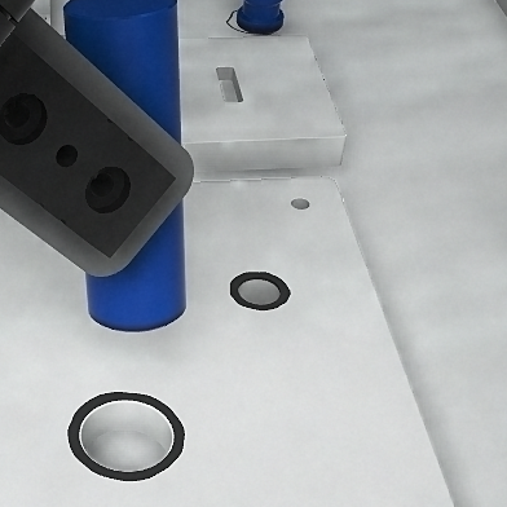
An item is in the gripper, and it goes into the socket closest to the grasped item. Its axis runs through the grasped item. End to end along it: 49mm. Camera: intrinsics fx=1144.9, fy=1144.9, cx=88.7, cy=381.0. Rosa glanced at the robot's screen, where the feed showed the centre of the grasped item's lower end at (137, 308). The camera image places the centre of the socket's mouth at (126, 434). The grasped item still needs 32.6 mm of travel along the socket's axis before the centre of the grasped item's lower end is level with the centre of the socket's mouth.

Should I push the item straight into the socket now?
Not yet. Swing the item's upper end 5° right and 13° towards the camera, pivoting on its lower end. Shift the item 1 mm left and 2 mm away from the camera. Then push it straight in.
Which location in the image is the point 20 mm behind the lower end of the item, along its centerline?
(130, 194)
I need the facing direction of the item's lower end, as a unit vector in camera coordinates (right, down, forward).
[0.07, 0.84, 0.54]
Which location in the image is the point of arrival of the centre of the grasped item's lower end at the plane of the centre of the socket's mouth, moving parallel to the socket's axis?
(131, 441)
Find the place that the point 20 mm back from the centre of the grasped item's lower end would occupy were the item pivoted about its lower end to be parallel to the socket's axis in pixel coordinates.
(141, 209)
